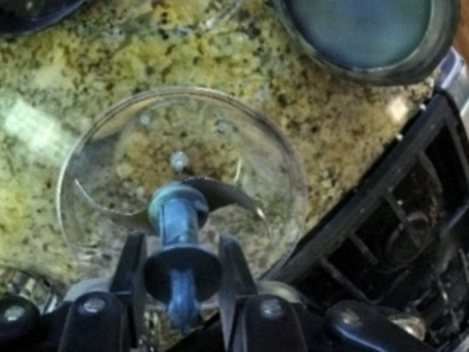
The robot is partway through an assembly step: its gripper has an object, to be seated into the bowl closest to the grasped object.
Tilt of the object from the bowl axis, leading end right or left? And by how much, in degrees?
right, 1.3 deg
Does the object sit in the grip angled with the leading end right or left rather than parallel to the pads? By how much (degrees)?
left, 1.0 deg
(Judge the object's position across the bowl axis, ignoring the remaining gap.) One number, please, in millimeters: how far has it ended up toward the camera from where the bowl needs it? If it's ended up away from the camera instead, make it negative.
+10.9 mm
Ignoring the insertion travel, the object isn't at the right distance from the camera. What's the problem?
It's too close to the camera.
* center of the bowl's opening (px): x=183, y=221
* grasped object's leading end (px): x=178, y=204
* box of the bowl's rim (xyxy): [60, 92, 301, 307]
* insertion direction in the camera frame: [-0.03, -0.46, 0.89]
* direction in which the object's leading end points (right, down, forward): [0.00, -0.47, 0.88]
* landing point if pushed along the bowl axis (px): x=178, y=203
